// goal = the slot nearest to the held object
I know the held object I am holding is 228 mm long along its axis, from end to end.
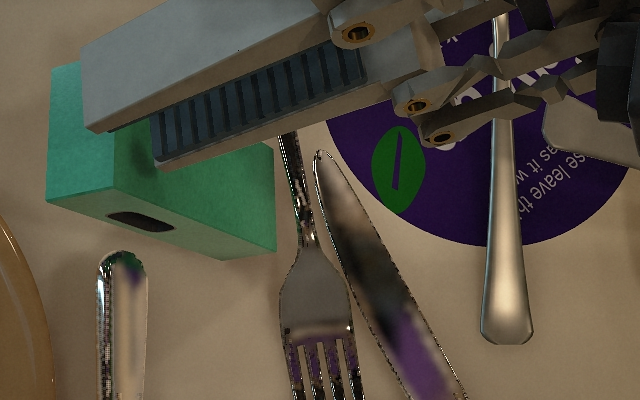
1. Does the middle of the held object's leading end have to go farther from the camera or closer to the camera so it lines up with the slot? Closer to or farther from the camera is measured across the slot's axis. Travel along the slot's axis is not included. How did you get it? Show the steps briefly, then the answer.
Leading end at [123, 252], slot at [143, 222]
Gap along the axis ≈ 7.0 mm
Pushed straight in, it lands at [124, 228]
Its miss has a component of 6.0 px farther from the camera
Scale that way ≈ 0.93 px/mm
Offset = 6.0 / 0.93 = 6.5 mm
Final answer: Closer
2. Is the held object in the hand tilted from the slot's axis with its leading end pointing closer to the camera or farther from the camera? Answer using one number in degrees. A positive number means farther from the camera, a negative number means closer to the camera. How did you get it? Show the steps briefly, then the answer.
If it were straight, the held object would be seen about 77° from end-on
It's seen about 78° from end-on
Its back end leans 78 - 77 = 1° farther from the camera, so its leading end points closer to the camera
Final answer: -1
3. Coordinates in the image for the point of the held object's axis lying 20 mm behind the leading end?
[121, 323]
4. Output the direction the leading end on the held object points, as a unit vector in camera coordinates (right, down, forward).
[-0.04, -0.96, 0.27]
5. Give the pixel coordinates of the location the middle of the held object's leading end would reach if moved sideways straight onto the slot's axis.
[142, 246]
